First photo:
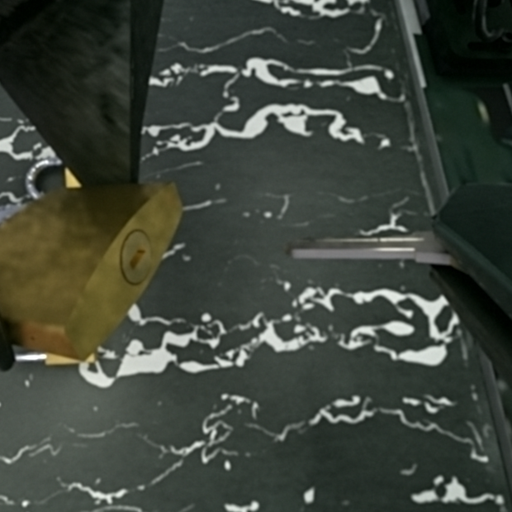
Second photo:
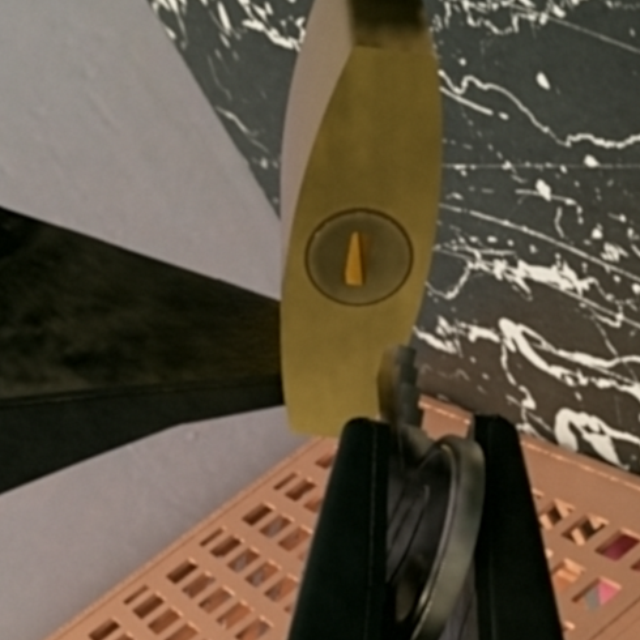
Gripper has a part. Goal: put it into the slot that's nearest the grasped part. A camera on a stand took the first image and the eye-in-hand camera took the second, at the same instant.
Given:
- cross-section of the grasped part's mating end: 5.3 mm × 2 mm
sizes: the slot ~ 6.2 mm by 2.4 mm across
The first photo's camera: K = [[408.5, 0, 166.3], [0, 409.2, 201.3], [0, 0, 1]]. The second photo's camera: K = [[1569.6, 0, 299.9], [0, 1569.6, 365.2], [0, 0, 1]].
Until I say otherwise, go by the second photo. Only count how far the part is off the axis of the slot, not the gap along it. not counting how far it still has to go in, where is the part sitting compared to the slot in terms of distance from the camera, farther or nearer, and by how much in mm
nearer, 5 mm
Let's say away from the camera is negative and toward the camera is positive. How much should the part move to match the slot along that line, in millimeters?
-5 mm
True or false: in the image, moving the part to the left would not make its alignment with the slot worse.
True
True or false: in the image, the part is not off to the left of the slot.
True
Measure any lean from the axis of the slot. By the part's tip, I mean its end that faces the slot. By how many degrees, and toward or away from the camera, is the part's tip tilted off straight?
3 degrees, away from the camera.
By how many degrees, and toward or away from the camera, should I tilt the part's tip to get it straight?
3 degrees, toward the camera.
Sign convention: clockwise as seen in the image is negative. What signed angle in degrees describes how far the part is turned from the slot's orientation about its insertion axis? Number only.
-11
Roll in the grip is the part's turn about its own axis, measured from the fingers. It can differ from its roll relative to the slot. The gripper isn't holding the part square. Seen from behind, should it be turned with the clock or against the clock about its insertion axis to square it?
It should be turned against the clock.
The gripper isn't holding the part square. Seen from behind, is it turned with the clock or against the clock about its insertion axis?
It's turned with the clock.
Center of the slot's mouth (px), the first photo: (137,257)
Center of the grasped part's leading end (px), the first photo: (285,248)
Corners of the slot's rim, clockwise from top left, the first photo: (142,243), (145,251), (132,271), (128,263)
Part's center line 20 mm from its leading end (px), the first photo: (408,247)
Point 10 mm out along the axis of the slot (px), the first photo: (178,259)
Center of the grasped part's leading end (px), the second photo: (392,356)
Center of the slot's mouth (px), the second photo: (359,258)
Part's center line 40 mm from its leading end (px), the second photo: (422,627)
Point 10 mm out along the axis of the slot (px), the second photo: (363,302)
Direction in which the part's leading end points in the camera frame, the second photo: [0.00, -0.46, 0.89]
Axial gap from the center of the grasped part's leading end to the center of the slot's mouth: 30 mm
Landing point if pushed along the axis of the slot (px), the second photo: (374,215)
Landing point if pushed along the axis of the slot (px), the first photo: (149,244)
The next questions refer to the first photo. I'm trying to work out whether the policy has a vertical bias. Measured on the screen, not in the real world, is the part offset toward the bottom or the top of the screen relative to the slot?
Top
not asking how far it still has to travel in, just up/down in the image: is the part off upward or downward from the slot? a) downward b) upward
b
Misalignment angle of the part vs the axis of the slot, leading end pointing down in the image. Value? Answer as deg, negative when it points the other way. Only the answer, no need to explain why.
3
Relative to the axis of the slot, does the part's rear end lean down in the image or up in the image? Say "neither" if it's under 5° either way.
neither
